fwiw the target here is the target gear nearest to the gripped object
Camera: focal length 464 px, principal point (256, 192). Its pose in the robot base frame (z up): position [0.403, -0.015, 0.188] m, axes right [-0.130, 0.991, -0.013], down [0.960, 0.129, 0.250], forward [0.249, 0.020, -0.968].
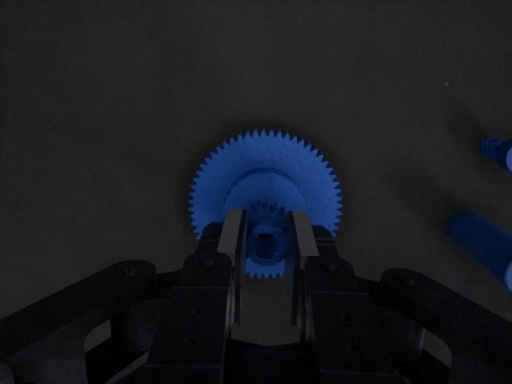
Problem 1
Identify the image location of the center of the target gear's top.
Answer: (265, 215)
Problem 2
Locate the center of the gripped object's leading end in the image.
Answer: (265, 227)
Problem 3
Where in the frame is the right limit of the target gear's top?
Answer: (308, 214)
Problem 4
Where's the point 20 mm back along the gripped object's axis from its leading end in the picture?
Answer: (266, 245)
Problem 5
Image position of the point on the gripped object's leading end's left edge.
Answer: (236, 228)
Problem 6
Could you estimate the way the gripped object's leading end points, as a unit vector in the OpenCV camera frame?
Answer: [0.00, -0.23, 0.97]
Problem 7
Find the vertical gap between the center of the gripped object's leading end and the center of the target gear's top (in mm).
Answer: 1.5 mm
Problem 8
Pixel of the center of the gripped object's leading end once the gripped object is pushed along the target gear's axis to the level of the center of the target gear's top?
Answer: (265, 226)
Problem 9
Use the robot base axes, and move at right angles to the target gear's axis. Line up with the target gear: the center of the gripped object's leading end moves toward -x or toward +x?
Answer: -x
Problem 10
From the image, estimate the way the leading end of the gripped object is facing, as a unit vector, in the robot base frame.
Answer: [0.03, 0.00, -1.00]
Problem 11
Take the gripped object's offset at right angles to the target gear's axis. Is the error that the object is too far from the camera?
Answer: Yes
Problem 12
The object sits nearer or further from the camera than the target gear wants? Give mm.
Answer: Further, 4.5 mm.
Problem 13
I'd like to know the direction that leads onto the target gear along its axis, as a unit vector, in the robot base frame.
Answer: [0.00, 0.00, -1.00]
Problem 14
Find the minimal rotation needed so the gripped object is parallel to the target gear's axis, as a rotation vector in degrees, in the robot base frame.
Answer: [0, 1, 0]
